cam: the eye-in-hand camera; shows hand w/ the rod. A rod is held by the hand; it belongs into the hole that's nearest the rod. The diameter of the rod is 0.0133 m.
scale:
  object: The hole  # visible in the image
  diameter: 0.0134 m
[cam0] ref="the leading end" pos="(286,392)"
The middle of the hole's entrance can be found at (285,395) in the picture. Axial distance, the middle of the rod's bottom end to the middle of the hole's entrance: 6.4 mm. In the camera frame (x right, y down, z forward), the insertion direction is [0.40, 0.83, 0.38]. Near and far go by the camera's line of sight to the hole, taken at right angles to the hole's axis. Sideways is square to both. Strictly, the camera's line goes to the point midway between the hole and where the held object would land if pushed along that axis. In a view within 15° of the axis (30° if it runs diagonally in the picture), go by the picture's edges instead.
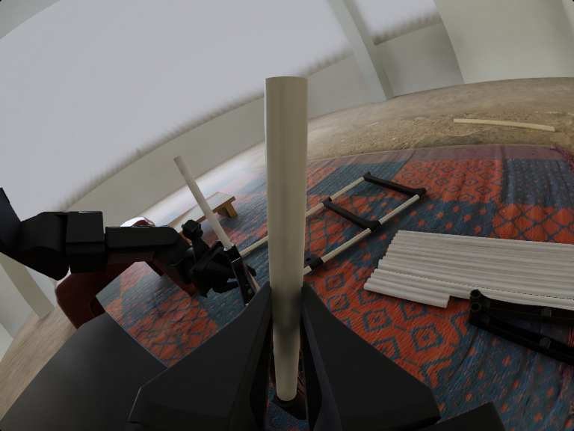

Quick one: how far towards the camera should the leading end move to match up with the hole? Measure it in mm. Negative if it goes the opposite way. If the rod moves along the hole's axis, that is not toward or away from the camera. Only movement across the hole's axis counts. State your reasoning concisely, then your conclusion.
Leading end at (286,392), hole at (285,395)
Gap along the axis ≈ 6.4 mm
Pushed straight in, it lands at (290,395)
Its miss has a component of 3.2 px closer to the camera
Scale that way ≈ 1.15 px/mm
Offset = 3.2 / 1.15 = 2.8 mm
Answer: -2.8
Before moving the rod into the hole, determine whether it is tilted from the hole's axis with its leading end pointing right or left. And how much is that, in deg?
left, 18°
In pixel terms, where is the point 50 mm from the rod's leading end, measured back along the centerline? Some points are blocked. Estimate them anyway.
(286,354)
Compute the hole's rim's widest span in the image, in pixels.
18 px
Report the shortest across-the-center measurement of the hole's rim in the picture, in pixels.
15 px
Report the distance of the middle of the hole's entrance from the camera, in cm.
19.0 cm
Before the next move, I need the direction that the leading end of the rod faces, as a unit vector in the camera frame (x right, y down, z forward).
[0.00, 0.92, 0.40]
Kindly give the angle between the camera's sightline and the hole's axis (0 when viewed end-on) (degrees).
33°
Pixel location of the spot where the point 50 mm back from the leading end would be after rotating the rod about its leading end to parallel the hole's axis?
(249,358)
